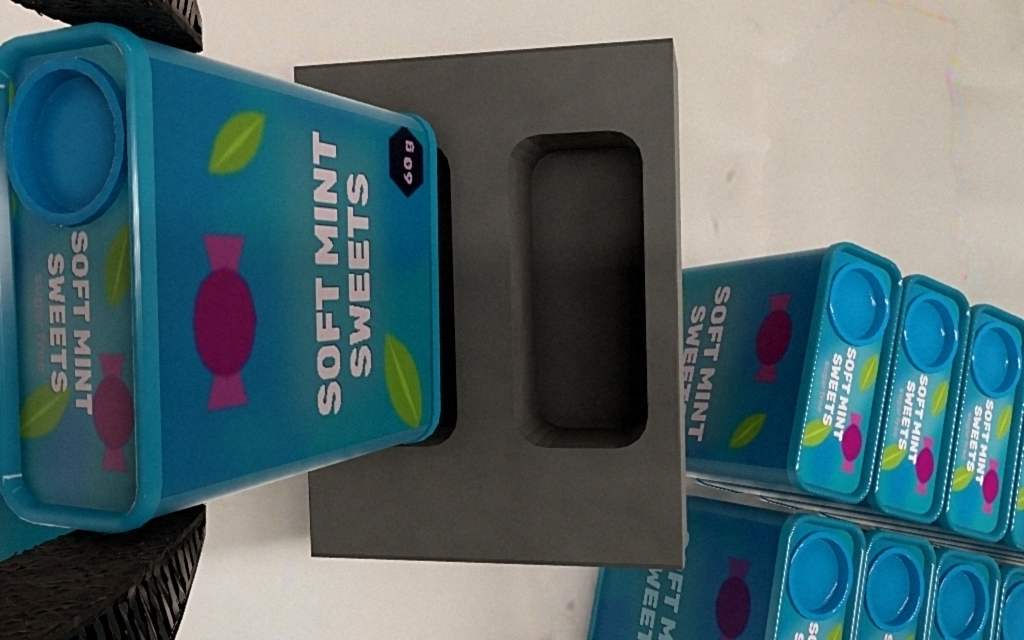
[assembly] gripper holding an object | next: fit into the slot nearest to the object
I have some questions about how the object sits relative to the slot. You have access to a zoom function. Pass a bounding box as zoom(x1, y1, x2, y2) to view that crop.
zoom(50, 0, 630, 580)
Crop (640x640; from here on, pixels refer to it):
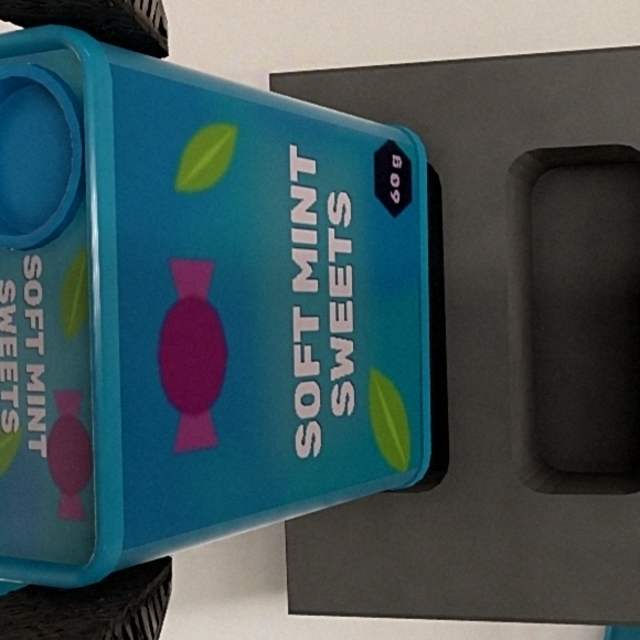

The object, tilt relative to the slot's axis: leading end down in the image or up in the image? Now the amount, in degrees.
down, 1 degree

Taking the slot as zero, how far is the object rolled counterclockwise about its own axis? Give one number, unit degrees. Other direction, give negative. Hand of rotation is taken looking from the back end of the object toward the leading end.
-1

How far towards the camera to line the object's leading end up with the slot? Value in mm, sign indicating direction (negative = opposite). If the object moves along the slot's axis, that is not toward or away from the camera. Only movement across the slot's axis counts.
-3.9

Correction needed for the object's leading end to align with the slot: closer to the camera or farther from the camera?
farther

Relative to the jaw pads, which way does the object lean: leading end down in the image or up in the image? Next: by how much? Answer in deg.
0 degrees

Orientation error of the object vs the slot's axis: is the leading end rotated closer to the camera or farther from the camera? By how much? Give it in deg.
closer, 13 degrees

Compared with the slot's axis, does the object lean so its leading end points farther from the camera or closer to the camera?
closer
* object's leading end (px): (363, 308)
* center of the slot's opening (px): (376, 326)
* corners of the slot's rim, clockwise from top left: (302, 161), (440, 153), (450, 493), (314, 492)
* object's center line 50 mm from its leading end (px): (224, 309)
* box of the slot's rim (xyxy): [302, 153, 450, 493]
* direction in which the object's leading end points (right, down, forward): [0.42, -0.04, 0.91]
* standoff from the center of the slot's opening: 20.1 mm
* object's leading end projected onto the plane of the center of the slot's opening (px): (389, 308)
